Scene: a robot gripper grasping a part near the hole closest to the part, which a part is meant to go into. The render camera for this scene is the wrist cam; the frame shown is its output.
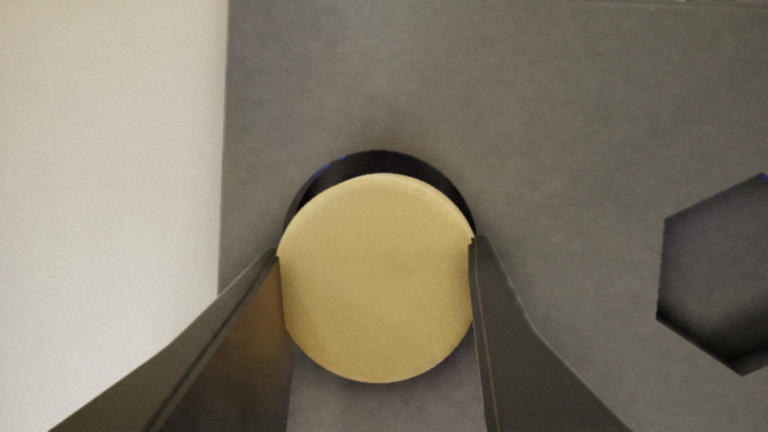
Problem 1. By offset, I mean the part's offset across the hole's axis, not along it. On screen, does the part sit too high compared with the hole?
No
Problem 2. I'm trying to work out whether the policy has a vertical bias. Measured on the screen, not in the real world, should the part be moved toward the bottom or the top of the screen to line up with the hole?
Top
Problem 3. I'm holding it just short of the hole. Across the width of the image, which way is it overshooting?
To the right.
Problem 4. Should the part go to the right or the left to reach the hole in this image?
The left
